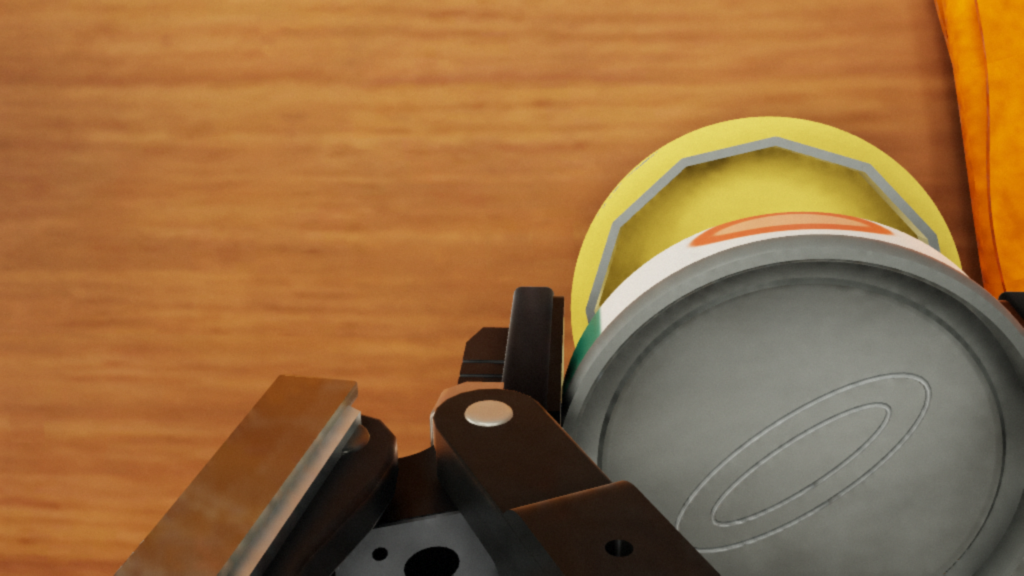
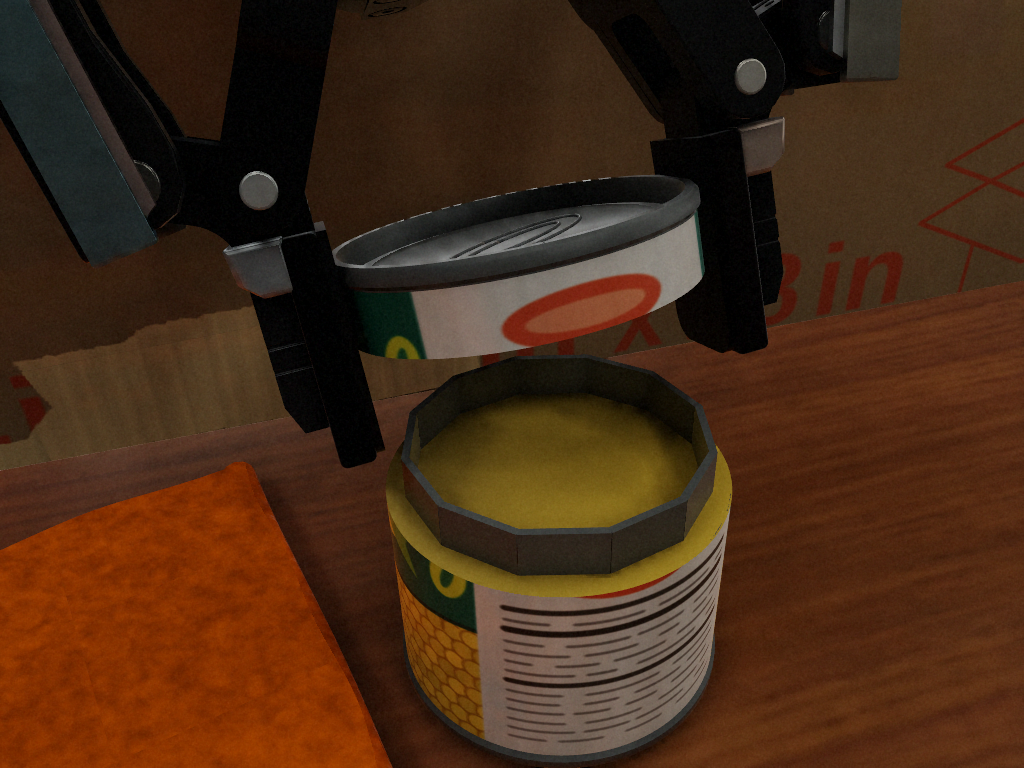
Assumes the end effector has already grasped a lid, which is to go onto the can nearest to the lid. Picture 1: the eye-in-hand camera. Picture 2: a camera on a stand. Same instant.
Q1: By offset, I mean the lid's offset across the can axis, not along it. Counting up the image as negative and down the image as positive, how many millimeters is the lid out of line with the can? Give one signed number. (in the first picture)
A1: +13 mm
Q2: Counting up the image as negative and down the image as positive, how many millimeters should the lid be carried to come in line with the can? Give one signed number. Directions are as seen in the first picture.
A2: -13 mm
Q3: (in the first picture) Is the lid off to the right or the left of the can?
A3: It's off to the right.
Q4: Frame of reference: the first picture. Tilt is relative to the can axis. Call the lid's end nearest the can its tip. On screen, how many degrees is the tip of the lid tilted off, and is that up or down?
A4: 14°, up
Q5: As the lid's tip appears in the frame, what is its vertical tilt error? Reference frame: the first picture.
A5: Tip tilted up
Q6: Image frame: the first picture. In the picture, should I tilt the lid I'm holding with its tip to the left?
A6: No
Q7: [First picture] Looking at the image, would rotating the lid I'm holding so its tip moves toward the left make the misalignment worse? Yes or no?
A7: Yes
